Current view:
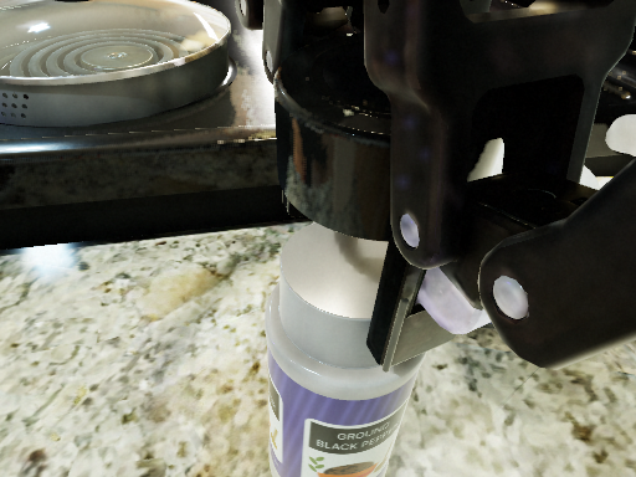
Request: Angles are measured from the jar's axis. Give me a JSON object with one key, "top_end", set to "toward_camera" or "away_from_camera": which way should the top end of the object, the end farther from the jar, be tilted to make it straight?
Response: {"top_end": "away_from_camera"}
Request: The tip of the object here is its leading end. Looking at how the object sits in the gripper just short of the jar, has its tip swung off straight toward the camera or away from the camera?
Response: Its tip has swung 6° away from the camera.
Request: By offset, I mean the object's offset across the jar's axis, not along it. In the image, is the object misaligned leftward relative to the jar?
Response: No
